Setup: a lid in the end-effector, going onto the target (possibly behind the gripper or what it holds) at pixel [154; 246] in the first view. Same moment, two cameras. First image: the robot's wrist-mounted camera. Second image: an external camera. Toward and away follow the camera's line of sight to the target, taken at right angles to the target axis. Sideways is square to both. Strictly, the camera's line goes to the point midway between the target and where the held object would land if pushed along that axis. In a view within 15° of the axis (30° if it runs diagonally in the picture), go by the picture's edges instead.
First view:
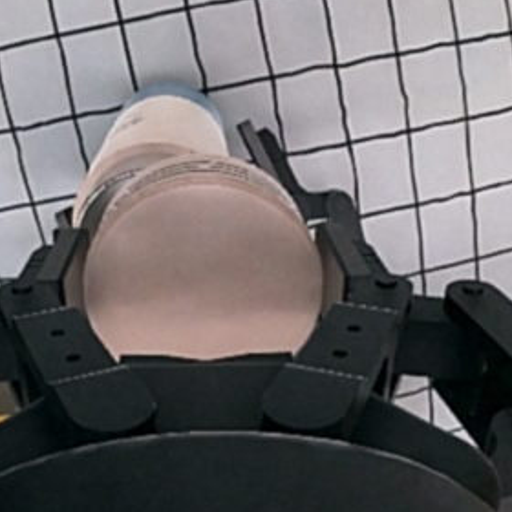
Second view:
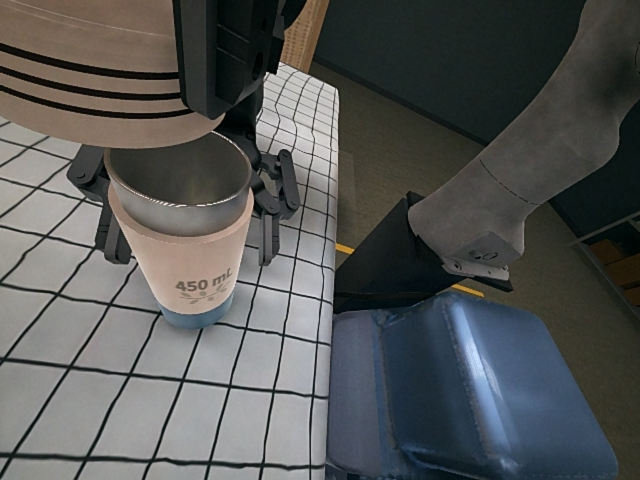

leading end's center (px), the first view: (202, 257)
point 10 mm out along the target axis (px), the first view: (152, 258)
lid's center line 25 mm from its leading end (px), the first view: (203, 291)
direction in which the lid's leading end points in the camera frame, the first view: [0.00, -0.17, 0.99]
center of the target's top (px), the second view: (187, 159)
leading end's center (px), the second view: (120, 81)
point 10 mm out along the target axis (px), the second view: (185, 138)
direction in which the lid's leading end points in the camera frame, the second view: [-0.36, 0.52, 0.78]
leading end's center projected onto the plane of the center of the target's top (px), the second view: (138, 149)
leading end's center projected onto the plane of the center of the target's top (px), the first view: (200, 226)
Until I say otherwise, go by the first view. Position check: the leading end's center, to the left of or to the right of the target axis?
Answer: right
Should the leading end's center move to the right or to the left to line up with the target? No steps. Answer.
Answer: left
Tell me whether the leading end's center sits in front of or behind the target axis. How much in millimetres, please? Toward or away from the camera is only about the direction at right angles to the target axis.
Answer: in front, 8.1 mm
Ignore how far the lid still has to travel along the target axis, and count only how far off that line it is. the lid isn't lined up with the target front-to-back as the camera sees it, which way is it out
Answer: forward, toward the camera
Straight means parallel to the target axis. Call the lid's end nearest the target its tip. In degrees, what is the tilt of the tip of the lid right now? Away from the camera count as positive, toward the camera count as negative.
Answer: +2.6°
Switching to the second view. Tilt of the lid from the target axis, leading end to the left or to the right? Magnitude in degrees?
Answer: right, 1.5 degrees
